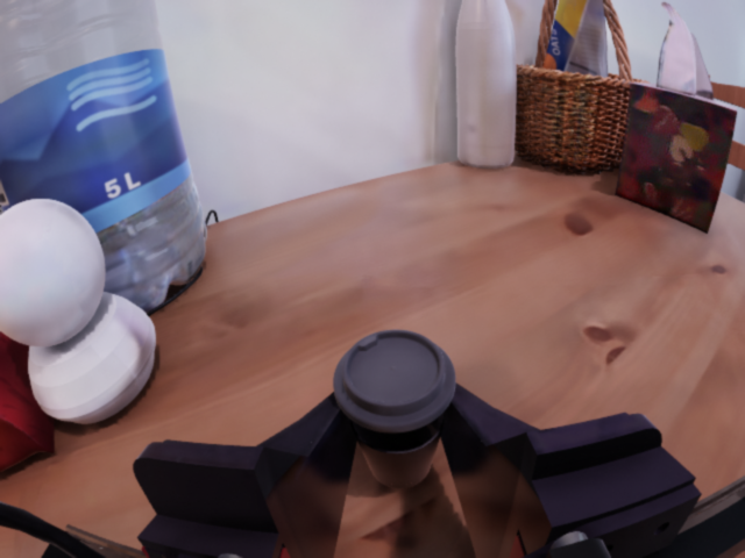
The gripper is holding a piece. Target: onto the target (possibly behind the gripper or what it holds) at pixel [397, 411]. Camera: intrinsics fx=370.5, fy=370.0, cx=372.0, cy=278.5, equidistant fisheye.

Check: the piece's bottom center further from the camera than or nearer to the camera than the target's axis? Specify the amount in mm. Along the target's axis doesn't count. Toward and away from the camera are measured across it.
3.1 mm further
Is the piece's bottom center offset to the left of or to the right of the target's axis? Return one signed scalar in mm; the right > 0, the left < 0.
-0.3
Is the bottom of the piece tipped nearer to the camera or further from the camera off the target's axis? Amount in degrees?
0.8° further
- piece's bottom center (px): x=394, y=381
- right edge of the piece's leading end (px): x=454, y=376
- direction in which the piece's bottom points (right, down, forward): [0.08, 0.81, 0.58]
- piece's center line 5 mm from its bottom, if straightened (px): x=393, y=370
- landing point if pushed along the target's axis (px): x=396, y=403
